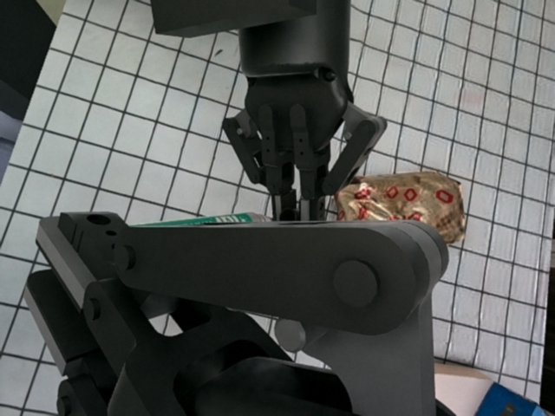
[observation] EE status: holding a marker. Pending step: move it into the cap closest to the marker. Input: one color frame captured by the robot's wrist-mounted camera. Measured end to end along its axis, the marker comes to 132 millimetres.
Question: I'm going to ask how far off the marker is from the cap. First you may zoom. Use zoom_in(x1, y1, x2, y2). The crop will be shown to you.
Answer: zoom_in(250, 170, 350, 270)
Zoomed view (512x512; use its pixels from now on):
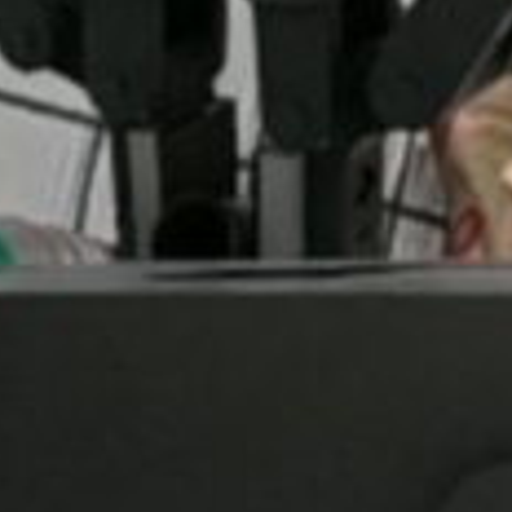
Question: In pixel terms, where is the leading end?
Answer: (126,258)
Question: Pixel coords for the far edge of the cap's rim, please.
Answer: (157,235)
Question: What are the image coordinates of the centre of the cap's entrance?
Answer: (192,242)
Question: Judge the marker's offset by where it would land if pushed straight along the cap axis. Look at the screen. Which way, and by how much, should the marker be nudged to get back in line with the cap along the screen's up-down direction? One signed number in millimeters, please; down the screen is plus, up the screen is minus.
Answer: -4.2 mm
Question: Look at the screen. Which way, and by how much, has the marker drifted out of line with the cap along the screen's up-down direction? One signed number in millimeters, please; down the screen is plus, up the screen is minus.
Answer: +4.2 mm
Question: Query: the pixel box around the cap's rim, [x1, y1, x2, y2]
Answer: [156, 200, 229, 284]
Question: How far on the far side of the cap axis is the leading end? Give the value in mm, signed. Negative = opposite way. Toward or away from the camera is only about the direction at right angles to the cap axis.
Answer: -6.0
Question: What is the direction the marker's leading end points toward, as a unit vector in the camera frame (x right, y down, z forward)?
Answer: [0.51, -0.05, 0.86]
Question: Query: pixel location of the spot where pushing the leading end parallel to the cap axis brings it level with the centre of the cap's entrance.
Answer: (221,275)
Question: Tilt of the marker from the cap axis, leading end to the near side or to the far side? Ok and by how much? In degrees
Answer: Hard to tell from this view: somewhere between 7 deg to the near side and 41 deg to the far side. I'd look again from closer, or from another side.
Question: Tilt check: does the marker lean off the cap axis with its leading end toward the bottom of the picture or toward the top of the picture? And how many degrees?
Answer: Unclear from this view: probably between 46 deg up and 1 deg down. I'd look again from closer, or from another side.
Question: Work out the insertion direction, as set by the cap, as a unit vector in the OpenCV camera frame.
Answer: [0.52, 0.12, 0.84]
